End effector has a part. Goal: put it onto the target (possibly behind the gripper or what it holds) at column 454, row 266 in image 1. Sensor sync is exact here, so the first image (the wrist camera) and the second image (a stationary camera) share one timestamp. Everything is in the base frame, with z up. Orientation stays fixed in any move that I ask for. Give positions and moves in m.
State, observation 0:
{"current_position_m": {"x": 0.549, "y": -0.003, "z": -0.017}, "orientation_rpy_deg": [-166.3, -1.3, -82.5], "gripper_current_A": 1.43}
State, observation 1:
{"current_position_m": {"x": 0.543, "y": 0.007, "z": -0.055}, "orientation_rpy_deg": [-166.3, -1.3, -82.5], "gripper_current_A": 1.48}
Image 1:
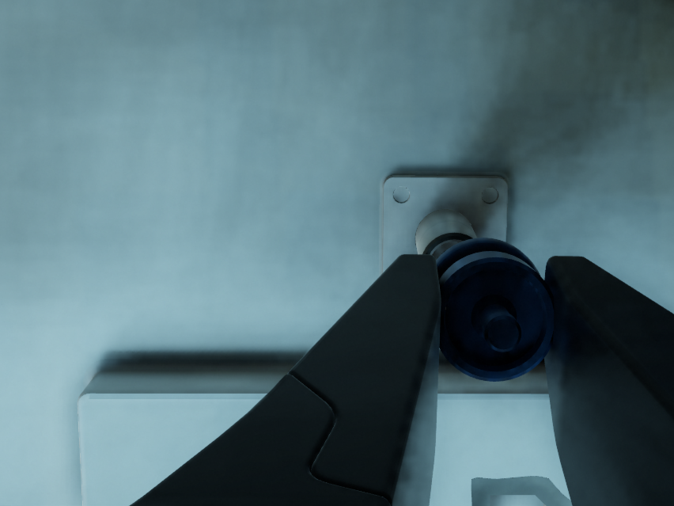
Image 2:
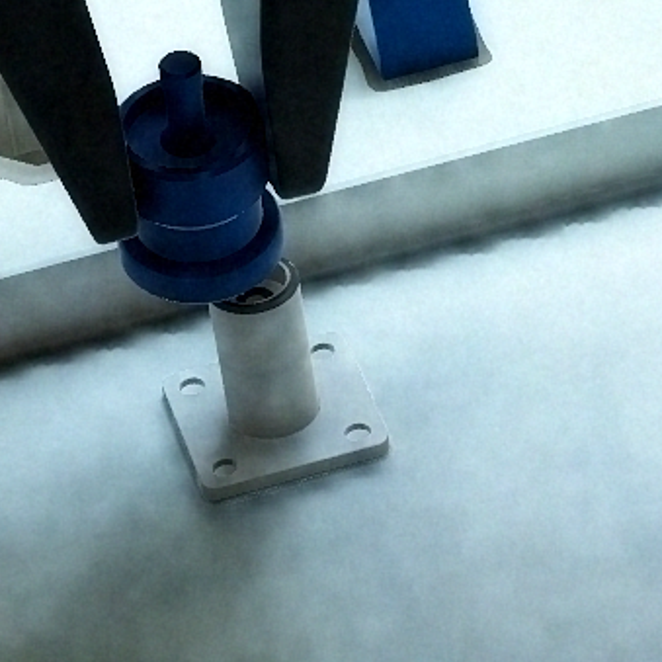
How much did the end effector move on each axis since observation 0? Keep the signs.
{"x": -0.006, "y": 0.010, "z": -0.038}
